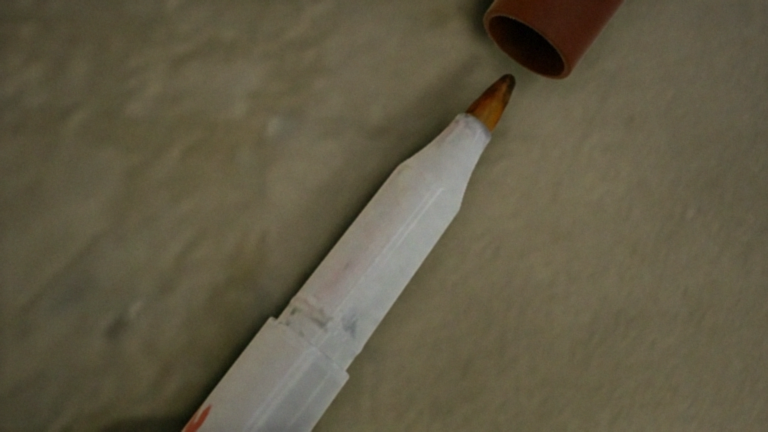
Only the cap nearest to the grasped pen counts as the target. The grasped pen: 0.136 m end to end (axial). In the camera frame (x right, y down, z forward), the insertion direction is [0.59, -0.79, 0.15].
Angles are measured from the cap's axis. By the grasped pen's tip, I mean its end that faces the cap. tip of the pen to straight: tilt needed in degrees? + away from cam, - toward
-5°
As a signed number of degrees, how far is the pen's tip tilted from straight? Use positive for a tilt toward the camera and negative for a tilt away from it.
-5°
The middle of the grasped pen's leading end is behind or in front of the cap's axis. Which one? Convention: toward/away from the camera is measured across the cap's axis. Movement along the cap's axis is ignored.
behind
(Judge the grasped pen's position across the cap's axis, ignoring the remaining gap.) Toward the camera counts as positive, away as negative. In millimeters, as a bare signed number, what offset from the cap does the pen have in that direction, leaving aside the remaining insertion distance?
-5.3
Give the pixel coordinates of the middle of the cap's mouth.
(525, 46)
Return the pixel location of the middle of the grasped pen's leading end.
(512, 76)
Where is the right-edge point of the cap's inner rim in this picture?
(562, 73)
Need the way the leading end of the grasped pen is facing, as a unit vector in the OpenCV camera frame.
[0.59, -0.78, 0.23]
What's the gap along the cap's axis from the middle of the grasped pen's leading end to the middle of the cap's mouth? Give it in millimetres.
1.5 mm
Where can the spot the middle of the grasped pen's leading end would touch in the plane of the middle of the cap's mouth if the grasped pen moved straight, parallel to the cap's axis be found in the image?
(520, 65)
